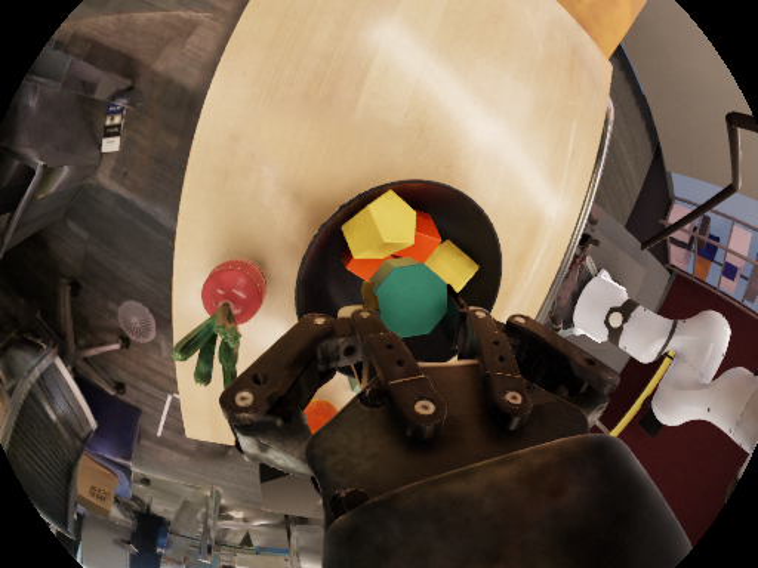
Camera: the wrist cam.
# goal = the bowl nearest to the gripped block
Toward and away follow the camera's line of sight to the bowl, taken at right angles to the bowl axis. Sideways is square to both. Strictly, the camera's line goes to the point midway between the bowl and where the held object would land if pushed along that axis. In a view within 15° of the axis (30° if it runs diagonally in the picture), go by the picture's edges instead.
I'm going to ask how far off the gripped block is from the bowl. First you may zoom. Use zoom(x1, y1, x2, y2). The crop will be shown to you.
zoom(230, 60, 640, 470)
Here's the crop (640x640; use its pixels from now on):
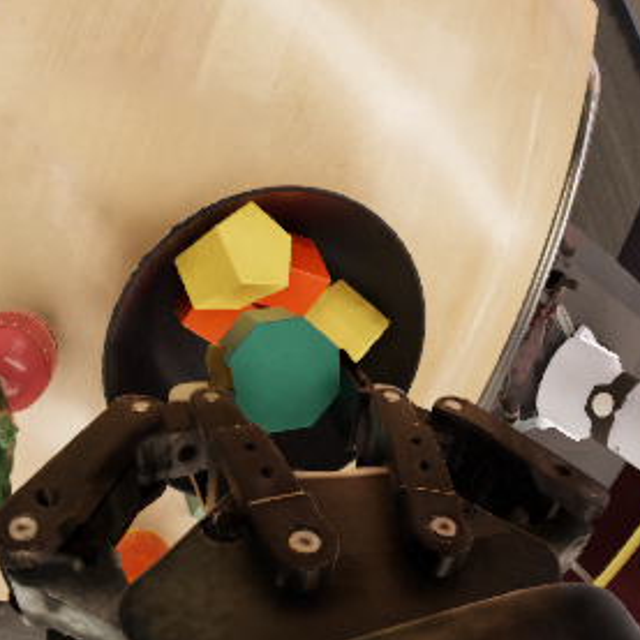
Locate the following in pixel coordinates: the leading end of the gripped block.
(265, 354)
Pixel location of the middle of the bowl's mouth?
(285, 368)
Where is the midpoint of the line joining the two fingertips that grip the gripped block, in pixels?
(273, 371)
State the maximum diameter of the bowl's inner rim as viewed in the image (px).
337
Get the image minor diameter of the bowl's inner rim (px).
284
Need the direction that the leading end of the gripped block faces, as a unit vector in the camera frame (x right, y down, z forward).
[-0.11, -0.18, 0.98]
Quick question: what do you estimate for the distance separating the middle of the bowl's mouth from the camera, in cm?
21.1 cm
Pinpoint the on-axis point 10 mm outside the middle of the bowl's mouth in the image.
(294, 378)
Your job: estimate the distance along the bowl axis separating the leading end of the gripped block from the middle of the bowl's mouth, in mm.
21.1
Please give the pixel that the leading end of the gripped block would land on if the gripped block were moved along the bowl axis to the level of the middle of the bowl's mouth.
(248, 335)
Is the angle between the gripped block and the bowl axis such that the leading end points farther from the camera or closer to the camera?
farther
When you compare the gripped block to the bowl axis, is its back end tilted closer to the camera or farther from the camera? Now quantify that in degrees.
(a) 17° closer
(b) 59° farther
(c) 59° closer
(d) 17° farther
a
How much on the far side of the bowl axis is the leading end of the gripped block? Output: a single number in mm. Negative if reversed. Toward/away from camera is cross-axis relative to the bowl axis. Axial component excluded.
-27.1
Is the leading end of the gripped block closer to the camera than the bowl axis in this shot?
yes
